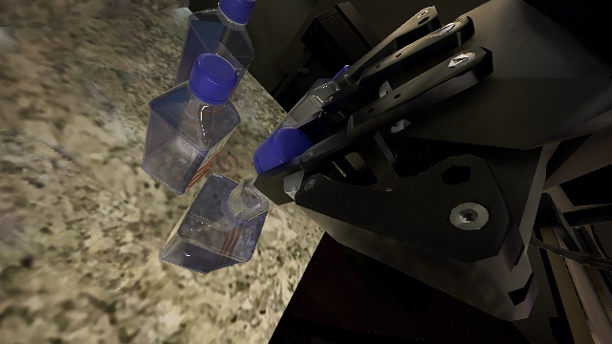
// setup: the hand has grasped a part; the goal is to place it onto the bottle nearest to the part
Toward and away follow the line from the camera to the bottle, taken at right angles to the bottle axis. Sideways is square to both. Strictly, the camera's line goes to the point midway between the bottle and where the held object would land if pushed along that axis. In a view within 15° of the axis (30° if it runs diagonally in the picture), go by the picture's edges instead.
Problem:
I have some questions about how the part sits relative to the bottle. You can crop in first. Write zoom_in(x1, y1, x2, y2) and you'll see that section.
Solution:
zoom_in(190, 110, 310, 230)
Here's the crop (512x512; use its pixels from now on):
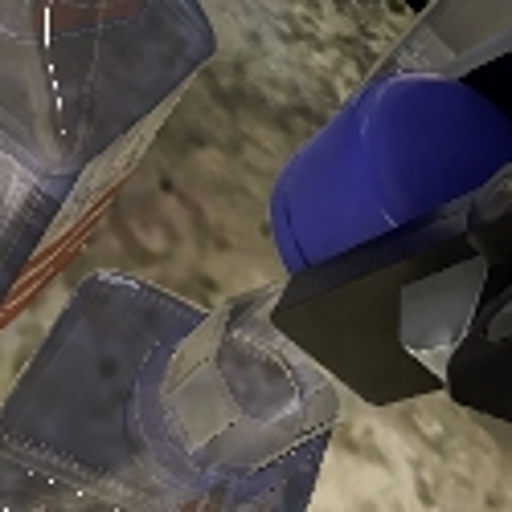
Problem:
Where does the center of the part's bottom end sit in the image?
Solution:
[371, 235]
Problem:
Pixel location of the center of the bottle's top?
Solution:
[289, 359]
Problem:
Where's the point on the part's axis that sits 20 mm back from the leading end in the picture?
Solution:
[450, 172]
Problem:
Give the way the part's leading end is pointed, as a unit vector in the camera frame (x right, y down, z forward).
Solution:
[-0.61, 0.39, 0.69]
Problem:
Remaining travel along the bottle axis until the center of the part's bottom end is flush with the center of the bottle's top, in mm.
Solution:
19.4 mm
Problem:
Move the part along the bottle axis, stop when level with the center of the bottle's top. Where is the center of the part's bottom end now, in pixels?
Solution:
[312, 286]
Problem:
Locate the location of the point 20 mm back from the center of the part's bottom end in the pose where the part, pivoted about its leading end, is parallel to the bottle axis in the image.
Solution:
[446, 170]
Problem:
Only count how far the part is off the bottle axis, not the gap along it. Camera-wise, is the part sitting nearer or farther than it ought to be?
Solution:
farther
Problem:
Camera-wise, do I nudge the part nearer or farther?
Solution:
nearer
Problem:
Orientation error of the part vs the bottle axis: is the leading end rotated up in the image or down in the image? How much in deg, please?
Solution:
Up, 2°
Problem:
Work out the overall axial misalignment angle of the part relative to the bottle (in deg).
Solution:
2°
